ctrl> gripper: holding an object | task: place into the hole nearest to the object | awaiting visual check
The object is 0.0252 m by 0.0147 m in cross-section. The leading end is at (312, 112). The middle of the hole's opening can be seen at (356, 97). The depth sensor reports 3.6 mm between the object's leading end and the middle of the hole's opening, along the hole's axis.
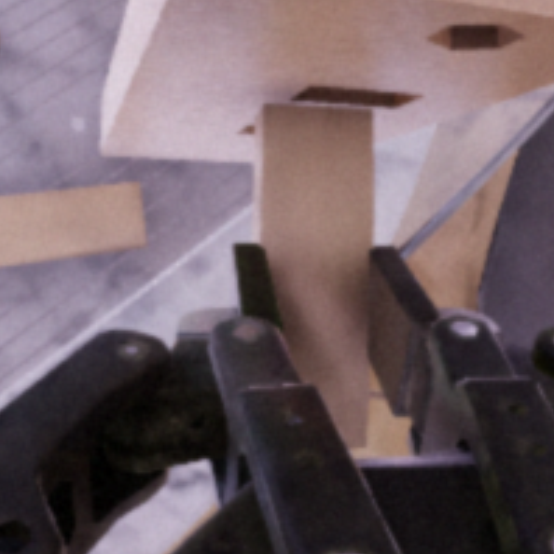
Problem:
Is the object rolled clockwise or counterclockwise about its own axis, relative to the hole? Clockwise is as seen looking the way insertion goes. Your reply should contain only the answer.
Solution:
counterclockwise
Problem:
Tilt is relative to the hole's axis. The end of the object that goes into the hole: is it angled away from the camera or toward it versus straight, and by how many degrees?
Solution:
Away from the camera, 2°
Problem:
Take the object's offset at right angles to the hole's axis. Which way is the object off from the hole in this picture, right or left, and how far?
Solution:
Left, 10 mm
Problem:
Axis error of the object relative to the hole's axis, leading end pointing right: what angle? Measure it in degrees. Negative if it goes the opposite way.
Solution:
0
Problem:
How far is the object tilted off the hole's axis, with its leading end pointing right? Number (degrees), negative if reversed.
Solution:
0
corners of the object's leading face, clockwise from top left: (262, 102), (373, 108), (357, 121), (254, 116)
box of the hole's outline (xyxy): [288, 85, 426, 108]
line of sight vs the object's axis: 77°
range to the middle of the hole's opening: 17.8 cm
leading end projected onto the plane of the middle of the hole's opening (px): (312, 97)
